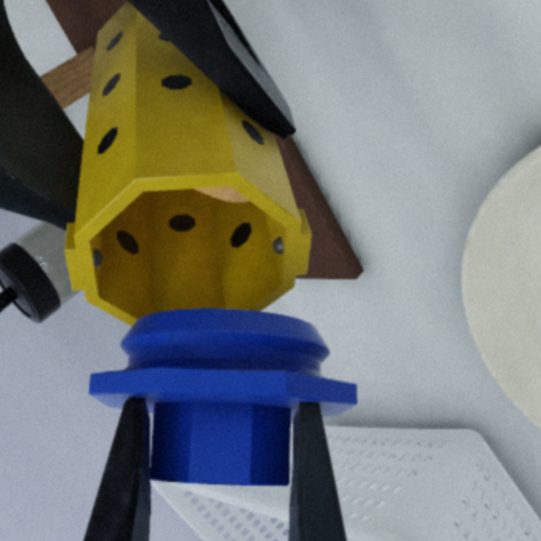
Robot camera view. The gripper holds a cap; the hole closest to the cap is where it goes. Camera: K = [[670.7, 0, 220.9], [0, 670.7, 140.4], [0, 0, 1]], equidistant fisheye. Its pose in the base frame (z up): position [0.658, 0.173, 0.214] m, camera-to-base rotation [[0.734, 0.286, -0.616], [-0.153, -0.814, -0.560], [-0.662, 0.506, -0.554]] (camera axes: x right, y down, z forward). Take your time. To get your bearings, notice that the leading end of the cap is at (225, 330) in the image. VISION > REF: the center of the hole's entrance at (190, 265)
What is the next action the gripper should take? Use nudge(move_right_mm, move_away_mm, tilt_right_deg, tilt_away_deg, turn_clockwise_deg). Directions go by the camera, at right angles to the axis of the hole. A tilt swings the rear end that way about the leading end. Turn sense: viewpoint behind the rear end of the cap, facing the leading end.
nudge(-5.4, -0.3, 10, -28, 0)
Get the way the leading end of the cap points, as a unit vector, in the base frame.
[-0.52, 0.44, -0.73]
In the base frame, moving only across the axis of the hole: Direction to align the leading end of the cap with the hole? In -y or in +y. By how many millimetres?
0.7 mm +y
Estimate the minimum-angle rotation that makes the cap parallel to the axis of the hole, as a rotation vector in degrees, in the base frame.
[-18, 12, 20]
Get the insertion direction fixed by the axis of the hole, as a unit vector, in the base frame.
[-0.75, 0.00, -0.67]
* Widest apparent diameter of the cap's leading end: 191 px
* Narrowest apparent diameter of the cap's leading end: 41 px
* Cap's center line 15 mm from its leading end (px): (222, 409)
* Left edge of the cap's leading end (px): (131, 326)
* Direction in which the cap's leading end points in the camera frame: [0.04, -0.88, 0.48]
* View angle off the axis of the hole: 44°
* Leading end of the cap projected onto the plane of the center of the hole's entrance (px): (215, 262)
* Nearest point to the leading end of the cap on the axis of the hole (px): (197, 333)
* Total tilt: 29°
